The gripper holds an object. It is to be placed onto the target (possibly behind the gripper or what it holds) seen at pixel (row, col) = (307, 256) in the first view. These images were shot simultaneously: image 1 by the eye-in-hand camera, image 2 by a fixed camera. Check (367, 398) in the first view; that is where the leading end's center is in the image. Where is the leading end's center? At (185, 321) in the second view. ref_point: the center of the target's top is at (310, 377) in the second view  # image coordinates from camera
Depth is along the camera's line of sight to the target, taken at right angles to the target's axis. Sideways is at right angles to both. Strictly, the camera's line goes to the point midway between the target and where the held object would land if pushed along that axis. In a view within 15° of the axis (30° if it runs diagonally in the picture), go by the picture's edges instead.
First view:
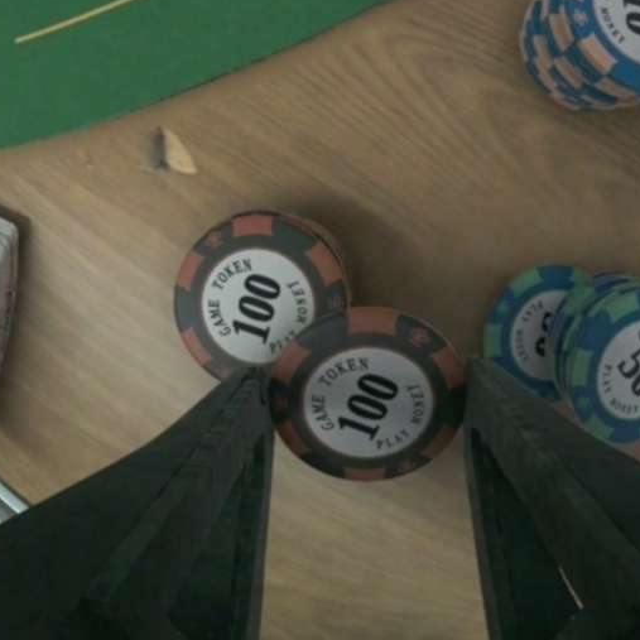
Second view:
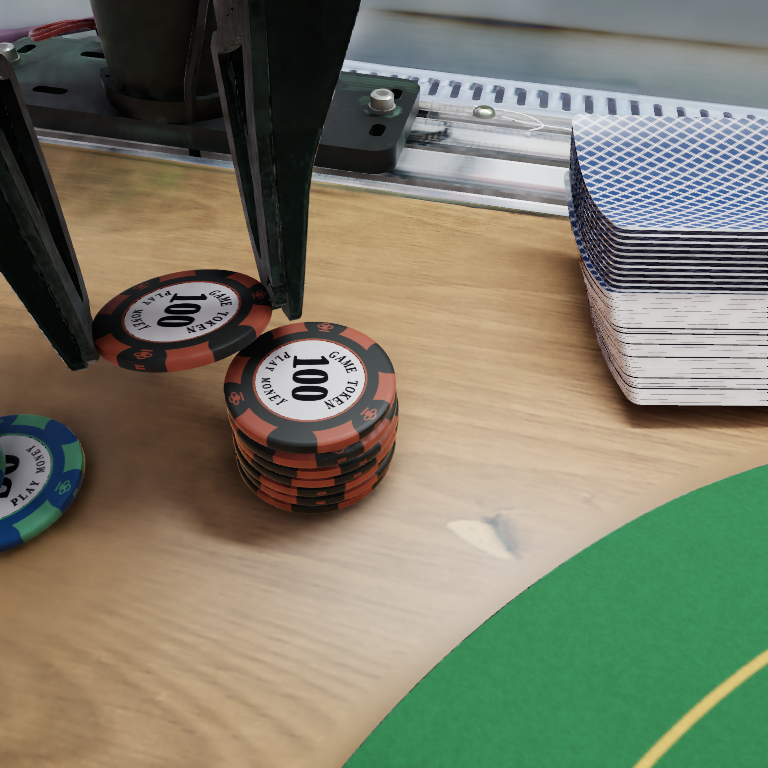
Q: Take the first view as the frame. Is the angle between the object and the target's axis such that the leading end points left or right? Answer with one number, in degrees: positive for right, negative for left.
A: -5

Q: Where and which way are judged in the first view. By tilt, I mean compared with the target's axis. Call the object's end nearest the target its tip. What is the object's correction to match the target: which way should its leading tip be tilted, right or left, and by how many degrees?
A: Right, 5 degrees

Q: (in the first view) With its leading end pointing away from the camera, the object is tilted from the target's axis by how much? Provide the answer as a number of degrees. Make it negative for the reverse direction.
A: -9

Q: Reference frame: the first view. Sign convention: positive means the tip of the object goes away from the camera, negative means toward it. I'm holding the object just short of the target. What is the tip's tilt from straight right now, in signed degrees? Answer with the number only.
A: -9

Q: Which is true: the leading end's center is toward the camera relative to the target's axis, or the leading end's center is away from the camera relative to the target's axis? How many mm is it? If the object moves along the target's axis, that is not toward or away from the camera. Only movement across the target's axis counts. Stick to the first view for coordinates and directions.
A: away, 5.3 mm

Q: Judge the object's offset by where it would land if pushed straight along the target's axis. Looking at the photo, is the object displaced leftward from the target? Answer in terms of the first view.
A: No

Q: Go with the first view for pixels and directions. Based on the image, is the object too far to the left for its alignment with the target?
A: No

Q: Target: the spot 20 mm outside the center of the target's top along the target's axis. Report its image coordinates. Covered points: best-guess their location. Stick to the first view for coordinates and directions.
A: (231, 325)

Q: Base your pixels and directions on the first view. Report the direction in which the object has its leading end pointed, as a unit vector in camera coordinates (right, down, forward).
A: [-0.03, -0.23, 0.97]

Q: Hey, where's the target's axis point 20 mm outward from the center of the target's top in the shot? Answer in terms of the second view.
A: (305, 311)

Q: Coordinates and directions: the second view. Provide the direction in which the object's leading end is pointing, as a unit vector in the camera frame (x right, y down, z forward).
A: [0.05, 0.79, 0.61]

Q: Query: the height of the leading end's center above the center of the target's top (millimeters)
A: 9.5 mm

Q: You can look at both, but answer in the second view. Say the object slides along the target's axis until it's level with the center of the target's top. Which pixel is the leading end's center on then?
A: (193, 351)

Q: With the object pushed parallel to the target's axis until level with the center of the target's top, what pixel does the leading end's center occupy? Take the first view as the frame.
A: (367, 383)

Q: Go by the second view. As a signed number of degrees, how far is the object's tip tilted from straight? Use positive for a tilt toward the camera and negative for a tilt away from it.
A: +10°
